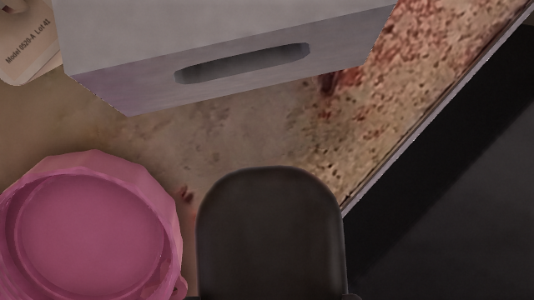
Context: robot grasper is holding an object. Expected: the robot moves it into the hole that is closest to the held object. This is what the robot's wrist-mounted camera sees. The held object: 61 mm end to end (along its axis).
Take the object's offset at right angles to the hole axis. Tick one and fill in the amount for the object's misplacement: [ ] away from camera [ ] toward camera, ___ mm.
Toward camera, 10 mm
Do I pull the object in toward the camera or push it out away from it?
Push it out away from the camera, 10 mm.
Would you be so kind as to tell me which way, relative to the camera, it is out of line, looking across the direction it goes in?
Toward the camera
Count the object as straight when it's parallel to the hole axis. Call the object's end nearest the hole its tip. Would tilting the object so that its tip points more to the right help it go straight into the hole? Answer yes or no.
no
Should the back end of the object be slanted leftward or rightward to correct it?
It should be slanted rightward.
